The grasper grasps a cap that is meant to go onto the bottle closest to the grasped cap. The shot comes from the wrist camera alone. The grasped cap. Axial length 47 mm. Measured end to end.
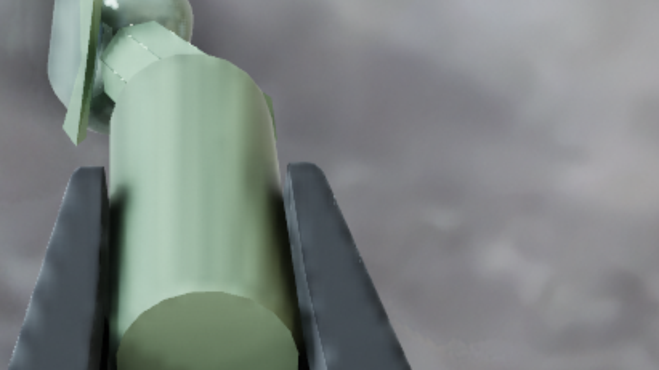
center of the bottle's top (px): (223, 131)
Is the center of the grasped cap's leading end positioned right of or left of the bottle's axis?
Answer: left
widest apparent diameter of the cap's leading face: 158 px
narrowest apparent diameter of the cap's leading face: 137 px
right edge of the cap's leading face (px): (270, 129)
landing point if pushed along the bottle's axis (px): (174, 109)
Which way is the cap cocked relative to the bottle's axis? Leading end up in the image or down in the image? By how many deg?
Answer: up, 14 deg
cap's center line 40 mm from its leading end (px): (203, 318)
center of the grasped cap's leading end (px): (190, 124)
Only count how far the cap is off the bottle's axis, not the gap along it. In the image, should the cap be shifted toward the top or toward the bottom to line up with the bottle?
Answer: Toward the bottom
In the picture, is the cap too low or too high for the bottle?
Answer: It's too high in the picture.
